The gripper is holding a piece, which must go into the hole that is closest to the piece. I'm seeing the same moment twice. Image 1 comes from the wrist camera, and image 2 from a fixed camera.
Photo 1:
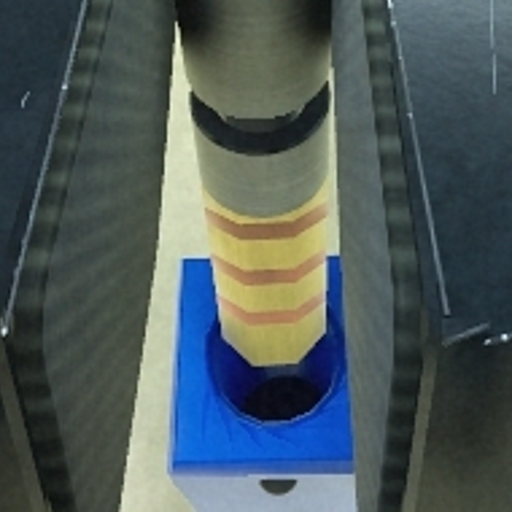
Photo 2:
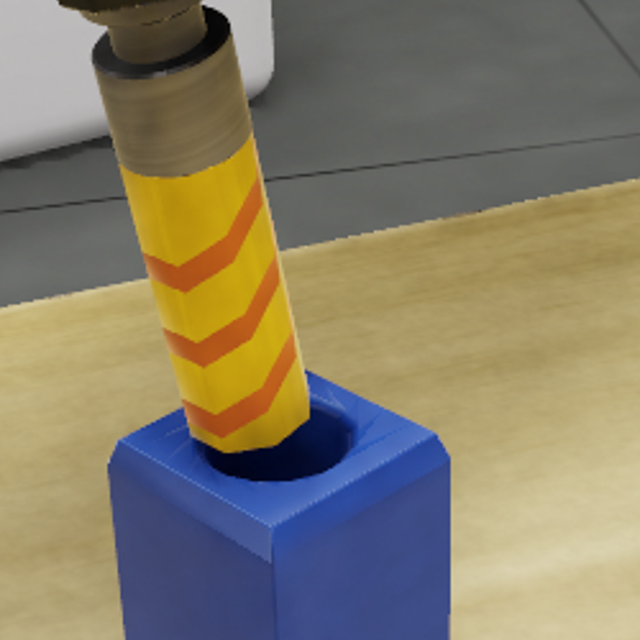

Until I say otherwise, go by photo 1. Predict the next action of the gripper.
Swing the piece's upper end 10.4° down in the image, pivoting on its leading end. Move the piece 3 mm down in the image. Then push it straight in.
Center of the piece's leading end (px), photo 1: x=273, y=315
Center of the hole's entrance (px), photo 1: x=275, y=353
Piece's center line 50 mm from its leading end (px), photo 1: x=255, y=26
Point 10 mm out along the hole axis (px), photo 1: x=272, y=329
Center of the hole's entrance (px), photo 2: x=275, y=435
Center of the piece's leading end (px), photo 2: x=250, y=413
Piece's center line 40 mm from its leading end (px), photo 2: x=162, y=51
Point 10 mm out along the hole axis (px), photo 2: x=270, y=347
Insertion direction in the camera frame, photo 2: [0.12, 0.84, 0.53]
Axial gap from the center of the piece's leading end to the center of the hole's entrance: 4 mm
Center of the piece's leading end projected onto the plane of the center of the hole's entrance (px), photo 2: x=252, y=448
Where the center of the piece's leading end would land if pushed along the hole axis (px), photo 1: x=274, y=324
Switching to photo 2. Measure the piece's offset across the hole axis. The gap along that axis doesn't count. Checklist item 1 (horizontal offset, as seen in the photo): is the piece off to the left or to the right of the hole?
Left
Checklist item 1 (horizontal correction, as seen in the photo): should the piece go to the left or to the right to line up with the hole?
Right
